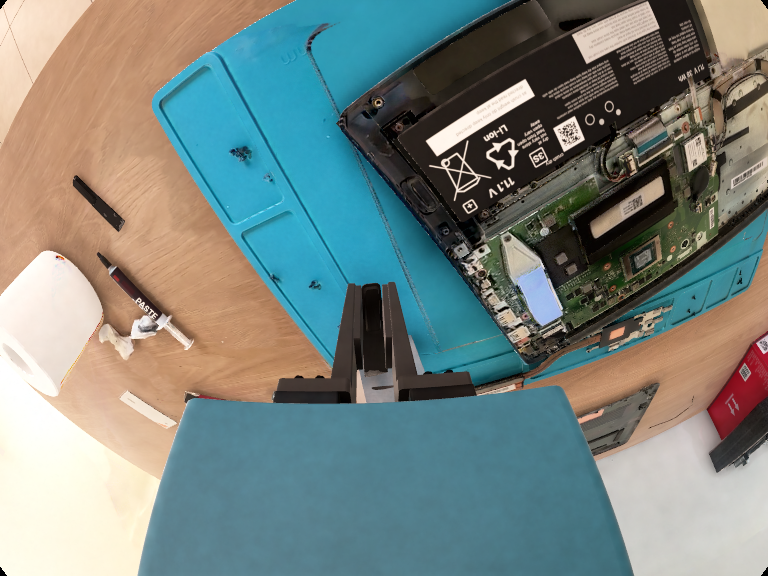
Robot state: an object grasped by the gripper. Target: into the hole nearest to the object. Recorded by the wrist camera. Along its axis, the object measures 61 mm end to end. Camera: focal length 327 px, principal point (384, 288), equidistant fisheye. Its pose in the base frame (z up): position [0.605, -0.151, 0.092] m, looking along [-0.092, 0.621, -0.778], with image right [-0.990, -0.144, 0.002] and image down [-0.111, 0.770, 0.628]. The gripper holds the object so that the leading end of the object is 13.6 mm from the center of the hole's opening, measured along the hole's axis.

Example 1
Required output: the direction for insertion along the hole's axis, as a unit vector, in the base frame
[0.00, 1.00, 0.00]
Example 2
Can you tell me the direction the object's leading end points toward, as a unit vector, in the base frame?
[-0.17, 0.93, 0.32]
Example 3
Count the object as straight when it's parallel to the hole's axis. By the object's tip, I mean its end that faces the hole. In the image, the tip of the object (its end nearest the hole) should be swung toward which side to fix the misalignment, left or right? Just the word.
left
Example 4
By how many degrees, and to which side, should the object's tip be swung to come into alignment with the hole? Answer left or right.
12.9 degrees, left
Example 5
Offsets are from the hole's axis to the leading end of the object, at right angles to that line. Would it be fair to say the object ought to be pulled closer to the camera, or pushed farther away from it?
pushed
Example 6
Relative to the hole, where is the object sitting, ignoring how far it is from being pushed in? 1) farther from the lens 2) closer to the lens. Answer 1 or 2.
2
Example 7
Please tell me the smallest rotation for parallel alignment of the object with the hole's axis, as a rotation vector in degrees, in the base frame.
[-18, 0, -10]
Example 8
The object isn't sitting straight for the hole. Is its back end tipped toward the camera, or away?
Away
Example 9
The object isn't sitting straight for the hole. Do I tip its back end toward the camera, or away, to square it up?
Toward
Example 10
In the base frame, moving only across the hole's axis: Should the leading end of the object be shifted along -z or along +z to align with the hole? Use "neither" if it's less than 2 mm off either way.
neither
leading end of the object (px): (376, 375)
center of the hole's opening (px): (383, 387)
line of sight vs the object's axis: 54.2°
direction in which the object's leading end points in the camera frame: [0.03, 0.94, 0.35]
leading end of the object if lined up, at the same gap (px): (386, 375)
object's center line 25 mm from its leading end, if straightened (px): (381, 350)
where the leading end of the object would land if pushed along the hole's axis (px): (373, 387)
